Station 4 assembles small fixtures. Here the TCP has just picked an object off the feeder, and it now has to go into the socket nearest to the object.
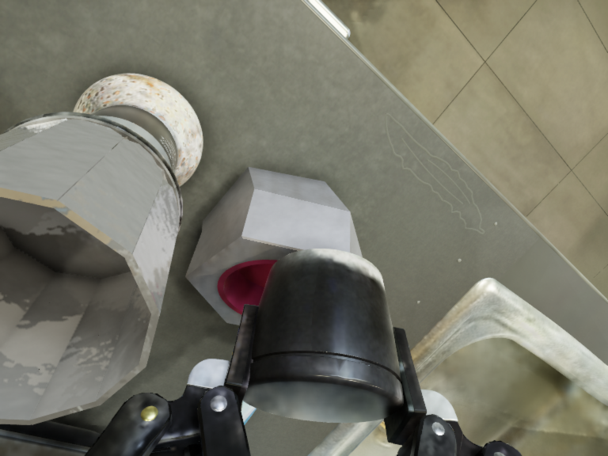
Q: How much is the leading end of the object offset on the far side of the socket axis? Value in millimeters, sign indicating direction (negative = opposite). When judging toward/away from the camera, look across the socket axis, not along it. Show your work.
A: Leading end at [325, 280], socket at [278, 297]
Gap along the axis ≈ 6.1 mm
Pushed straight in, it lands at [326, 269]
Its miss has a component of 33.0 px toward the camera
Scale that way ≈ 1.12 px/mm
Offset = 33.0 / 1.12 = 29.5 mm
=> -29.5
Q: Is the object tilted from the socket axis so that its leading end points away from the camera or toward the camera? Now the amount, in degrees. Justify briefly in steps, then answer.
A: If it were straight, the object would be seen about 56° from end-on
It's seen about 59° from end-on
Its tail end leans 59 - 56 = 3° away from the camera, so its leading end points toward the camera
=> toward, 3°
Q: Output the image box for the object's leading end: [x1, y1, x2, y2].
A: [269, 246, 382, 306]
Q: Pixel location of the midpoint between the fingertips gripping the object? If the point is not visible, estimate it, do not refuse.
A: [320, 324]
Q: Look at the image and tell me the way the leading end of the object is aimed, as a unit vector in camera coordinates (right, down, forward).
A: [0.10, -0.77, 0.63]
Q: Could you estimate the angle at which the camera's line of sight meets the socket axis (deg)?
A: 60°
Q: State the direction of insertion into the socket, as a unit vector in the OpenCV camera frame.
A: [0.09, -0.74, 0.67]
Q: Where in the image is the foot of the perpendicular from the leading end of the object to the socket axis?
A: [277, 307]
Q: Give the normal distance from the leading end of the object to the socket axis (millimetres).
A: 36.3 mm
